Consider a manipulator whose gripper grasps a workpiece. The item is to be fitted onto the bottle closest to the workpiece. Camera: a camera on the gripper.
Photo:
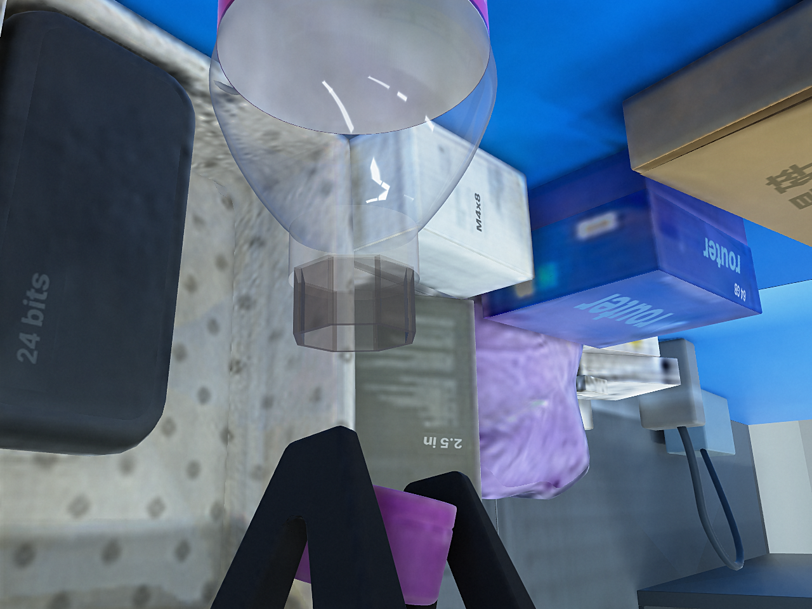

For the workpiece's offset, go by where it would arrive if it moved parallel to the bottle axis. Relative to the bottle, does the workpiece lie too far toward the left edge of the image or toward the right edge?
It lies too far toward the right edge.

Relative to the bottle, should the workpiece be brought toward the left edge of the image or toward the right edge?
It should be brought toward the left edge.

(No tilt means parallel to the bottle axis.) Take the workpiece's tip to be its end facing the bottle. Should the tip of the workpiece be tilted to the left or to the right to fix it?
The tip should be tilted to the left.

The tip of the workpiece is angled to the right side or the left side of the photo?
It is angled to the right side.
